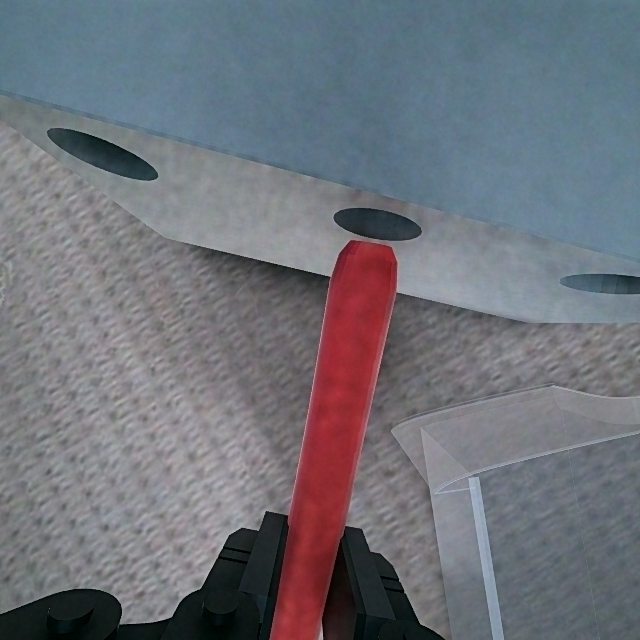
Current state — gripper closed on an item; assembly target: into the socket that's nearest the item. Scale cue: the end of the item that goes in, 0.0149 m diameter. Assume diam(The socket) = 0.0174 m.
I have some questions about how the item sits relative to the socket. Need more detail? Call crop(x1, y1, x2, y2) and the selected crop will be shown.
crop(170, 180, 530, 540)
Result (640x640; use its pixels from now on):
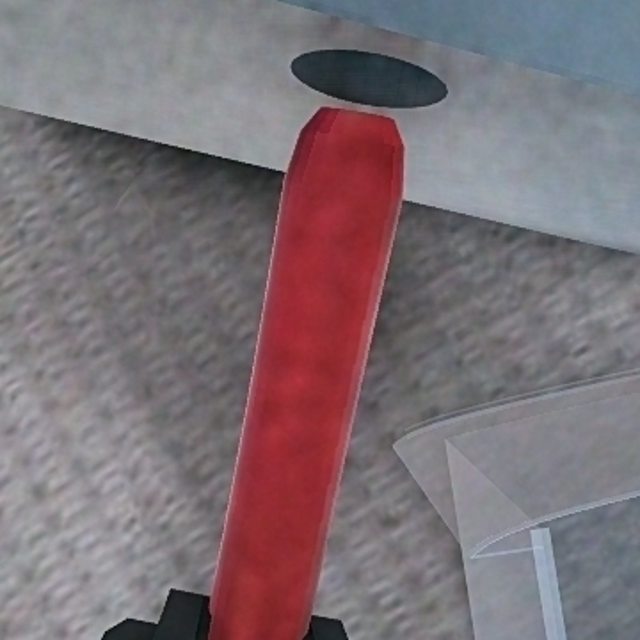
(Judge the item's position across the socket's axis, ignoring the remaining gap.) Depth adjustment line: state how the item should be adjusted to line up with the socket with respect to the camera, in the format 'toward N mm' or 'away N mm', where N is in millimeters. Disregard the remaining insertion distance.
toward 6 mm
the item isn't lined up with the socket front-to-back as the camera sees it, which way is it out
back, away from the camera
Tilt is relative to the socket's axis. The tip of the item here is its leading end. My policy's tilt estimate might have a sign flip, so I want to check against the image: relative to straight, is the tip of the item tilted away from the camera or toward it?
The tip is tilted toward the camera.
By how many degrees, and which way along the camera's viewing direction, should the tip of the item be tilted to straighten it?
12° away from the camera
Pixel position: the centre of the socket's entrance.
[367, 82]
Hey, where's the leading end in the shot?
[358, 113]
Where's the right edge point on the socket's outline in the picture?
[446, 96]
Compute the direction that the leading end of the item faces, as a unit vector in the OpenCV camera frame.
[0.19, -0.97, -0.17]
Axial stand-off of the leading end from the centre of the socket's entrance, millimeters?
2 mm
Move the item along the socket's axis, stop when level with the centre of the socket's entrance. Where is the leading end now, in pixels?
[361, 98]
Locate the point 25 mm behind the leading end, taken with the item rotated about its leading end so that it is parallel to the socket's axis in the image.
[315, 314]
